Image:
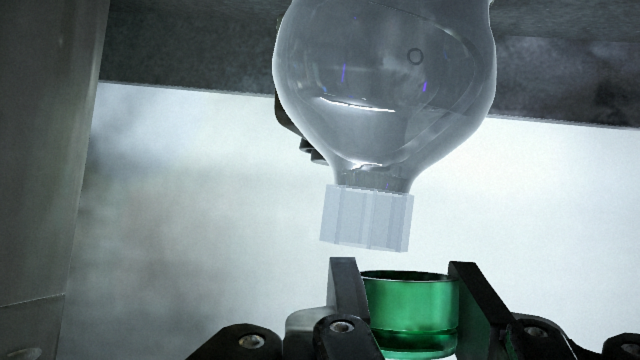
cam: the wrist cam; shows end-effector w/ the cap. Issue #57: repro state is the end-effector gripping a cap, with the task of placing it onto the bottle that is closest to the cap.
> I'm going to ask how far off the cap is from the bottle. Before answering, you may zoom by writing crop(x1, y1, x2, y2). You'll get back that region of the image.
crop(260, 80, 540, 360)
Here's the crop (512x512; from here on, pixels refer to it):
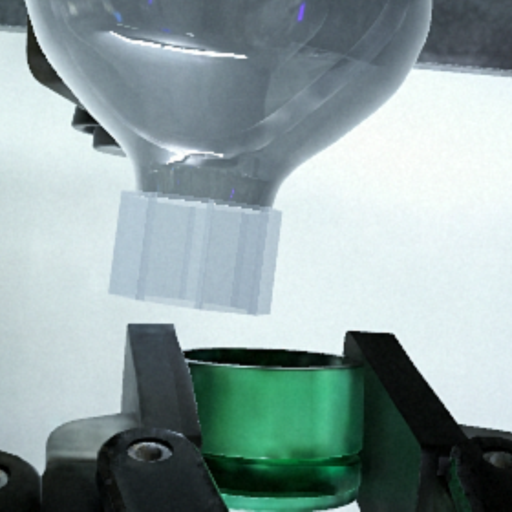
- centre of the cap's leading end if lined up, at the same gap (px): (184, 344)

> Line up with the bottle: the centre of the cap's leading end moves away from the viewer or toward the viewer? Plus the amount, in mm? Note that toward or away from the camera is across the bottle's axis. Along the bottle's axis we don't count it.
Hard to tell from this view: probably between 1.0 mm toward and 20.0 mm away. I'd look again from closer, or from another side.
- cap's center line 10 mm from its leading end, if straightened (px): (254, 422)
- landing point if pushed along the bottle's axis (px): (267, 315)
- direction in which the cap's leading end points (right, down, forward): [0.03, -1.00, 0.06]

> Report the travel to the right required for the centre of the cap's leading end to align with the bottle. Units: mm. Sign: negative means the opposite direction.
-12.1
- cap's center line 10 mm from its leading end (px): (261, 423)
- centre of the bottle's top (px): (189, 304)
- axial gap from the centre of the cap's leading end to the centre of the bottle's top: 6.2 mm
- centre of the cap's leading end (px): (262, 356)
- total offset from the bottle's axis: 12.3 mm
